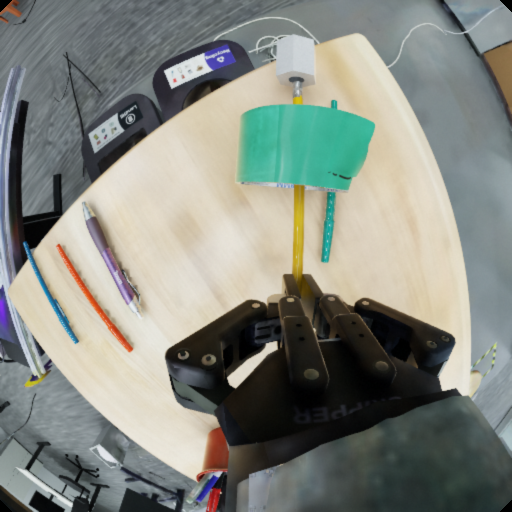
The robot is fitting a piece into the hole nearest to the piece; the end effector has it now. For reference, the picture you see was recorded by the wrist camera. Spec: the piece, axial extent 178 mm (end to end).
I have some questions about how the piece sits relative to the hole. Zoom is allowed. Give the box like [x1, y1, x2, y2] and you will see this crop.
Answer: [240, 40, 340, 140]
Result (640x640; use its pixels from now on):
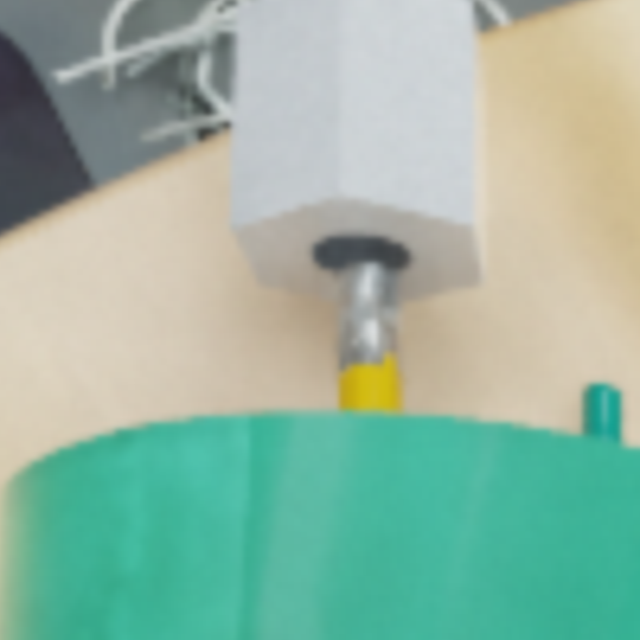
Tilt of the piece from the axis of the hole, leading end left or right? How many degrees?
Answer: Left, 3 deg
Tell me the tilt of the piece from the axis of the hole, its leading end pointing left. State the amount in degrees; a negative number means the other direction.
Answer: 3
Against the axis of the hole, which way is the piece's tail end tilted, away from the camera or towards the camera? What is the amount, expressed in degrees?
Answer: Unclear from this view: somewhere between 14 deg towards and 14 deg away. A closer look or another angle would help.
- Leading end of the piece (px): (366, 279)
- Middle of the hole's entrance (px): (360, 255)
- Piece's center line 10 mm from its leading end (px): (369, 345)
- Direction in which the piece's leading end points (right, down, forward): [0.02, -0.99, -0.11]
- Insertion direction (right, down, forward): [0.05, -0.97, -0.25]
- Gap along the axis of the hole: 3.6 mm
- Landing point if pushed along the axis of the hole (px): (367, 254)
